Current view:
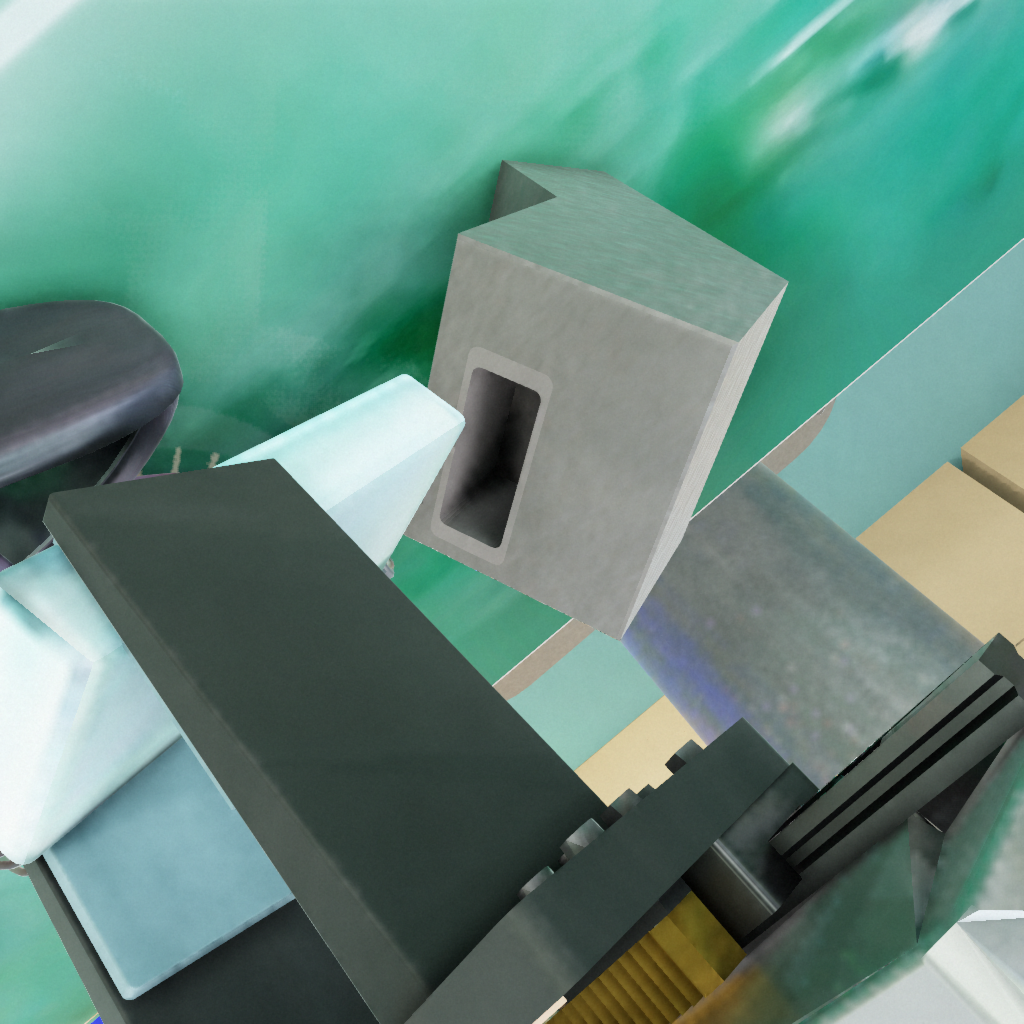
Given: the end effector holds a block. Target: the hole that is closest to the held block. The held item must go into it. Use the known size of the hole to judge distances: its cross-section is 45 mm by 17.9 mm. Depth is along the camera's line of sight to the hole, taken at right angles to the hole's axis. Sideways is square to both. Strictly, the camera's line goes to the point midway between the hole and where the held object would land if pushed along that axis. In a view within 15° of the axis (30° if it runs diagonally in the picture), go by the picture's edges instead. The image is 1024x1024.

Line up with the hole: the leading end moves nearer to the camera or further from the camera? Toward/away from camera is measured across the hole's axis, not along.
further
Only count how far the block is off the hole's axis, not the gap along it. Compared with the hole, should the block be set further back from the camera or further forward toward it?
Further back
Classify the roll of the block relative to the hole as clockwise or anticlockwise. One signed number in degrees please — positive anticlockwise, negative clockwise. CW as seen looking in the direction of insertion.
-14
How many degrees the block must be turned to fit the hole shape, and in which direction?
14° counterclockwise
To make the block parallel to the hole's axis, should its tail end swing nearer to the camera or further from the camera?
further
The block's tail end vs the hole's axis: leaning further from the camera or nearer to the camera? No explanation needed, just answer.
nearer
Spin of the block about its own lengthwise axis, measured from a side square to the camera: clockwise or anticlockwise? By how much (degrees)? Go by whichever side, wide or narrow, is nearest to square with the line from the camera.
anticlockwise, 23°
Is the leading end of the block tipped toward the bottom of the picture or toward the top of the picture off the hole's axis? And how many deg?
down, 1°
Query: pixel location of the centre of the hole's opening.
(487, 461)
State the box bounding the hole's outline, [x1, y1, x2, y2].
[438, 364, 542, 550]
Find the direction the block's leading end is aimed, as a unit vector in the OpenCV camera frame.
[0.39, -0.37, 0.84]
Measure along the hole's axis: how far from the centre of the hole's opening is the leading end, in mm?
41 mm
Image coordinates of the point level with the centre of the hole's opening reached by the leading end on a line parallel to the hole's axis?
(485, 409)
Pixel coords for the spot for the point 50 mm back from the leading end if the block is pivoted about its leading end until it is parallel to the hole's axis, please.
(222, 602)
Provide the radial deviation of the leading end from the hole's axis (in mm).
13 mm
